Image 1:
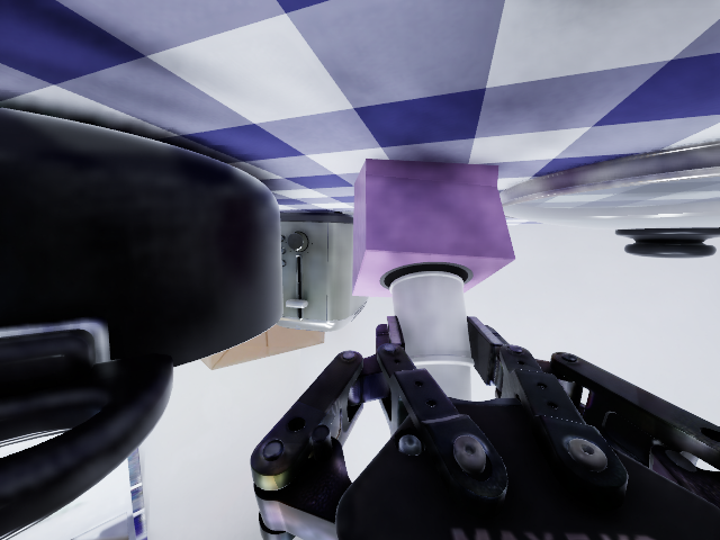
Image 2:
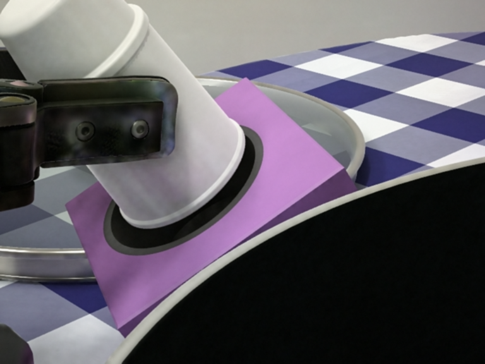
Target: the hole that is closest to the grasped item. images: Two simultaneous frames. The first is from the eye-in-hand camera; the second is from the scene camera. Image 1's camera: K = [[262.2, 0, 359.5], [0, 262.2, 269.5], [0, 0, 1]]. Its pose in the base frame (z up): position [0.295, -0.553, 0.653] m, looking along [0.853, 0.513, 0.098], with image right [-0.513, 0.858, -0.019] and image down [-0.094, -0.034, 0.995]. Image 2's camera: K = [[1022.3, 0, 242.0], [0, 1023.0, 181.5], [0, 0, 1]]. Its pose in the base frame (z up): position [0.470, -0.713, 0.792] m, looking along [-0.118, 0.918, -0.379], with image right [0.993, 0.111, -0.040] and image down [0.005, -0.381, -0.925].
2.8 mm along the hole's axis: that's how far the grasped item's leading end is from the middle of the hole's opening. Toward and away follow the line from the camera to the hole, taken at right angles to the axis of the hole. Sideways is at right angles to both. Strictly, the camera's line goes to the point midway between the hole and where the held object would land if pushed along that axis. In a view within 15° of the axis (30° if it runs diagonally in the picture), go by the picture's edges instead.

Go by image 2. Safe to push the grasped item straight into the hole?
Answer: No. Swing the grasped item's back end 3° to the right, pivoting on its leading end. Shift the grasped item 3 mm to the left. Then slide it straight in.
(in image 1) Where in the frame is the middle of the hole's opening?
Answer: (424, 280)
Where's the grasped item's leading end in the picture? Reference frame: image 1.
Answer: (425, 286)
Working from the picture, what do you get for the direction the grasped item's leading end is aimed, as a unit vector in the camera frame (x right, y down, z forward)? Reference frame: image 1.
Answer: [0.01, -0.89, 0.45]
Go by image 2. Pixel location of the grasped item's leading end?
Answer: (182, 173)
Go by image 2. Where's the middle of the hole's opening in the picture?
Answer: (181, 186)
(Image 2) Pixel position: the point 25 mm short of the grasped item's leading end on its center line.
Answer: (134, 114)
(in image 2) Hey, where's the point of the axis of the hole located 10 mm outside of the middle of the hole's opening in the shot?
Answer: (164, 162)
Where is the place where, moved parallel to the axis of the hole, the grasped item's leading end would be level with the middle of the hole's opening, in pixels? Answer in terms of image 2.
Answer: (187, 180)
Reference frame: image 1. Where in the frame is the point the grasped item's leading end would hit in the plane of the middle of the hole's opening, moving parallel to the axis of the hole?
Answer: (425, 282)
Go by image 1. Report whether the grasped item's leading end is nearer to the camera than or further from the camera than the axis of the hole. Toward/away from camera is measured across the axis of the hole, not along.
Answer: further
